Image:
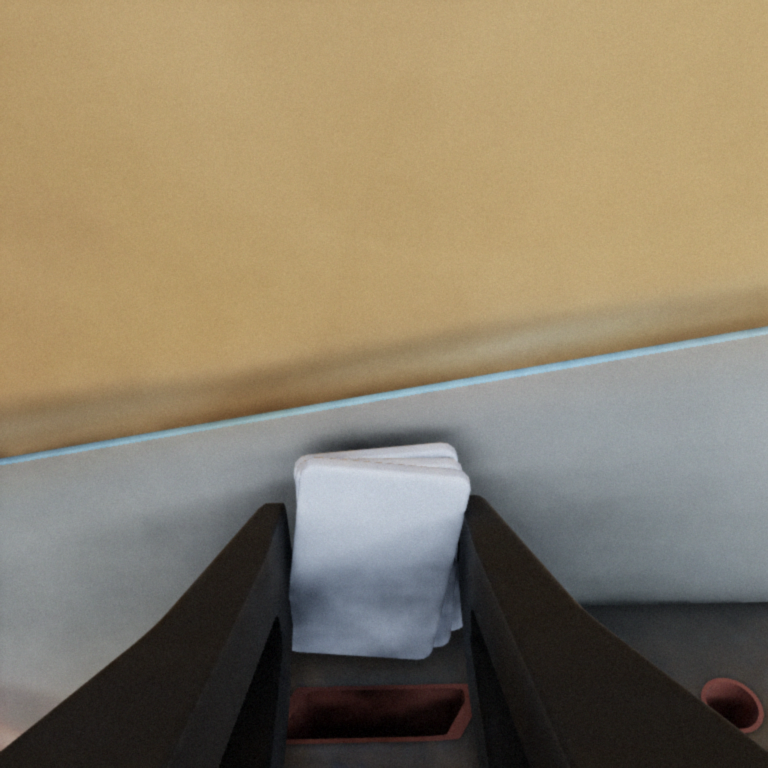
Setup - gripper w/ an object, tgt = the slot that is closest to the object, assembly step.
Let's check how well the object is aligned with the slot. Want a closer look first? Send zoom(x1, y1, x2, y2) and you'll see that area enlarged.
zoom(190, 378, 580, 768)
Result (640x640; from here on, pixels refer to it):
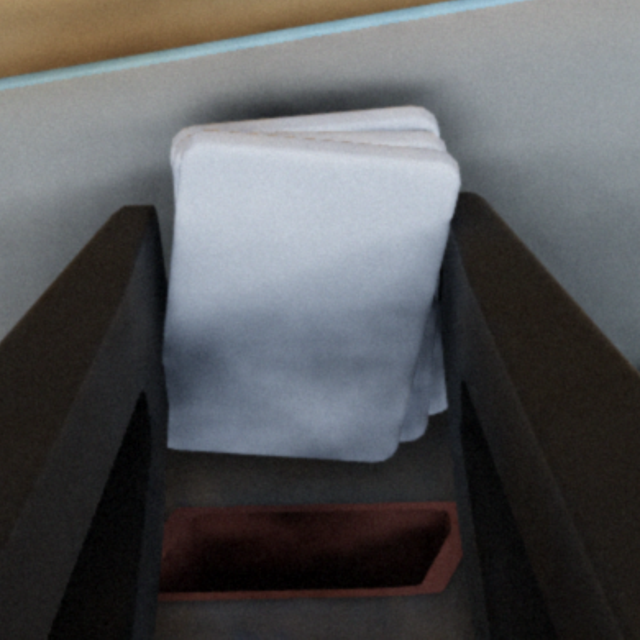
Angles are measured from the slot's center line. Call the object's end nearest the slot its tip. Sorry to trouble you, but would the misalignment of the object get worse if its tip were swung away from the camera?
No
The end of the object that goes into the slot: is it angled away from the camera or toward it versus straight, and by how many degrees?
Toward the camera, 6°
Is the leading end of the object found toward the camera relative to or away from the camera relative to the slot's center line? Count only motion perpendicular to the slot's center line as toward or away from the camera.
Away
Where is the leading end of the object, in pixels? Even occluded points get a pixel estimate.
(308, 440)
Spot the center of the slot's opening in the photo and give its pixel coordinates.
(304, 549)
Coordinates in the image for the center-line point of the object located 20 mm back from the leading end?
(309, 273)
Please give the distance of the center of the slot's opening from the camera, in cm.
12.4 cm
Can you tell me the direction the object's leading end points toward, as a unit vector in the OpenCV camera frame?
[-0.01, 0.85, 0.52]
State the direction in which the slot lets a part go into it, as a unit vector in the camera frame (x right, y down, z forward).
[-0.01, 0.79, 0.61]
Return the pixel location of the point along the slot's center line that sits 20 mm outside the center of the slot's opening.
(304, 416)
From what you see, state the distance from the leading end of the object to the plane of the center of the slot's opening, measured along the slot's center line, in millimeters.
8
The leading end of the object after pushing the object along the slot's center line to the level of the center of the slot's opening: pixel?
(307, 490)
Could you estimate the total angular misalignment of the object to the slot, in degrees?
6
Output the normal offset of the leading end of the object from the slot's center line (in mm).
6
